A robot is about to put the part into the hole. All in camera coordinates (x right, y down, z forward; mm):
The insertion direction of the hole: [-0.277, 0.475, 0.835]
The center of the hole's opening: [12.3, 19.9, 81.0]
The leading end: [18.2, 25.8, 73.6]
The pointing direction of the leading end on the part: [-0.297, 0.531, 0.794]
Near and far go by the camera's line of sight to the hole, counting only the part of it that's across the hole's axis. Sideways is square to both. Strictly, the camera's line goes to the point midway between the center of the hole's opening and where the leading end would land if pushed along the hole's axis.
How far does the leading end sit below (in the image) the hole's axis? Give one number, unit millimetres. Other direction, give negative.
10.0
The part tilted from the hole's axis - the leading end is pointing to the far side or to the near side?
Near side
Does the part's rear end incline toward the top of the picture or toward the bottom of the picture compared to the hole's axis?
Up
